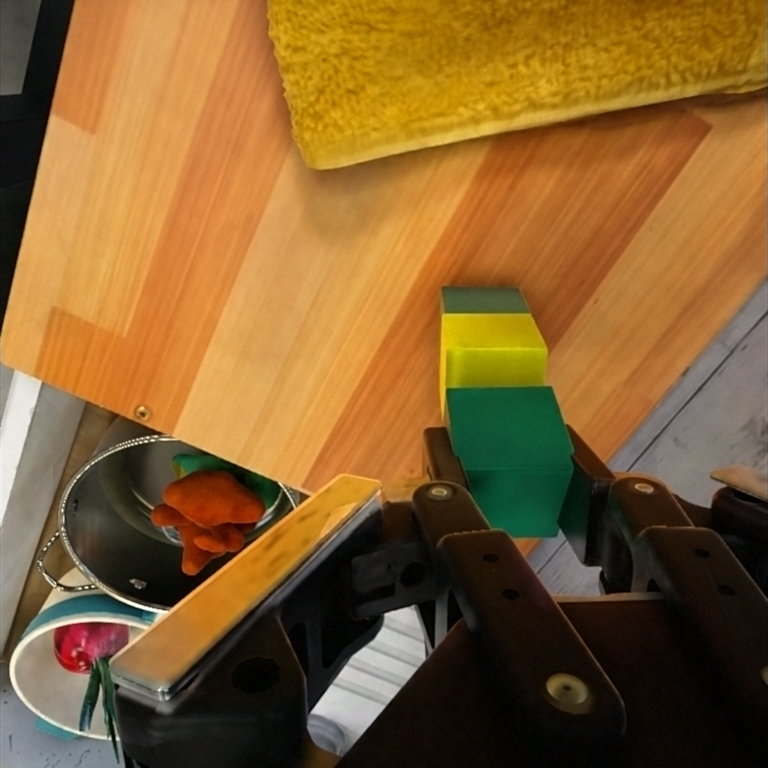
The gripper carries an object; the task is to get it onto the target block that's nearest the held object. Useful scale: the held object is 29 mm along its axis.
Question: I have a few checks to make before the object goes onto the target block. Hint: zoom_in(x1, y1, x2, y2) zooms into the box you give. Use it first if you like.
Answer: zoom_in(350, 320, 580, 550)
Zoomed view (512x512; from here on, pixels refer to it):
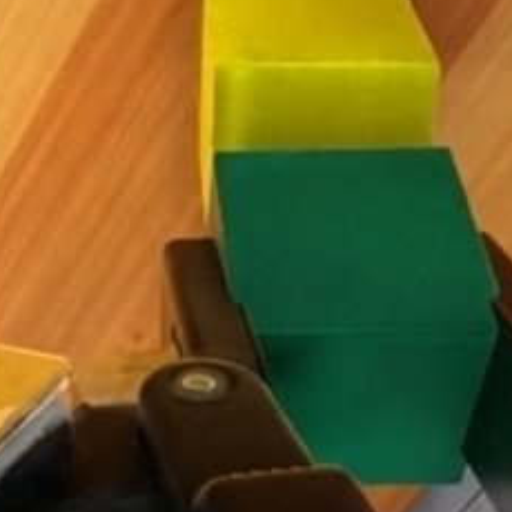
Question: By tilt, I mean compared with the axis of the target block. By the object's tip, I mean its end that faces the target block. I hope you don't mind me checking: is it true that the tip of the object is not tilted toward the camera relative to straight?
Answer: No
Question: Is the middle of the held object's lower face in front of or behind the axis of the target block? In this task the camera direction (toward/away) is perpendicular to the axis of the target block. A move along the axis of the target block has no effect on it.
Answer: behind
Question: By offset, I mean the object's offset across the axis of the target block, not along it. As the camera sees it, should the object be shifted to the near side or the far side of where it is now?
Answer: the near side
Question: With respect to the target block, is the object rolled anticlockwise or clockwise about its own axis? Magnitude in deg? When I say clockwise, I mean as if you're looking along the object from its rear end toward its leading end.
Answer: 1° clockwise
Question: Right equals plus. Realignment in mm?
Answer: 2.3 mm
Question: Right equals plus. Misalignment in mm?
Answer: -2.3 mm
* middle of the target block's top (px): (320, 165)
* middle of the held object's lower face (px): (318, 229)
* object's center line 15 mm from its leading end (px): (337, 319)
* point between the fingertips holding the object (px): (324, 295)
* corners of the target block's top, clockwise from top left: (214, 64), (443, 65), (420, 259), (207, 257)
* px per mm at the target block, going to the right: 7.6
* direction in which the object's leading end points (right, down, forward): [-0.02, -0.67, 0.74]
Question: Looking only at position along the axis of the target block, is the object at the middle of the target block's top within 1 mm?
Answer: no
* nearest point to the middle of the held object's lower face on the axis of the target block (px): (330, 203)
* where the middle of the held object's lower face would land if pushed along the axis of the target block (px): (309, 190)
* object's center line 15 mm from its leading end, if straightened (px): (333, 295)
